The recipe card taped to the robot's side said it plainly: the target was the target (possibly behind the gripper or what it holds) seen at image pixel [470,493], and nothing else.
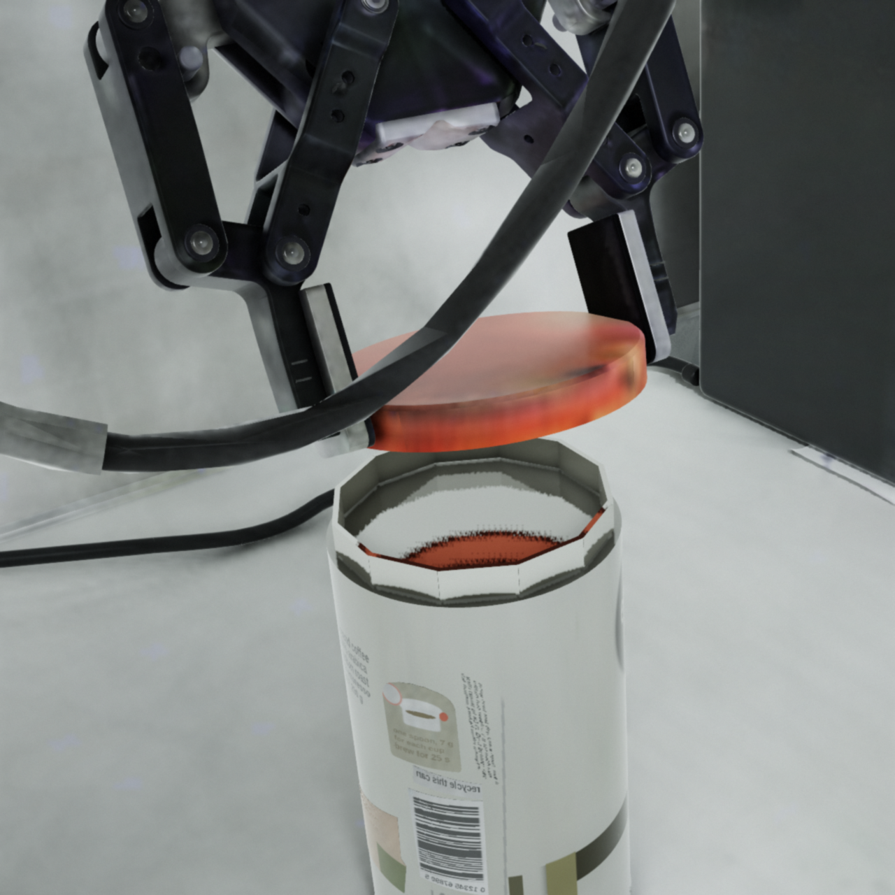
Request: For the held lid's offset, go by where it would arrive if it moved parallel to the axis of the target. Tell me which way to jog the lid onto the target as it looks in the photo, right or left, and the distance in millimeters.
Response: Left, 5.7 millimeters
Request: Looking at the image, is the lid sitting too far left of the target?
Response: No
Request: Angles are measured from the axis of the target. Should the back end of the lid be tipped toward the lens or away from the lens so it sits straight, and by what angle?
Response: Toward the lens, 9°
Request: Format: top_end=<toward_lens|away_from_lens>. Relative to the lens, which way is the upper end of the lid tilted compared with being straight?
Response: top_end=away_from_lens
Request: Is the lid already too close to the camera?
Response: No
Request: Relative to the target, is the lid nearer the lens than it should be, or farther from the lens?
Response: Farther
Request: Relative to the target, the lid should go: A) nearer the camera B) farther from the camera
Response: A
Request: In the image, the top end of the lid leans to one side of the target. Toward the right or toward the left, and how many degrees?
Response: Toward the left, 4°
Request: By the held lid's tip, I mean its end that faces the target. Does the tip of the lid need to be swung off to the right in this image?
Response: No.
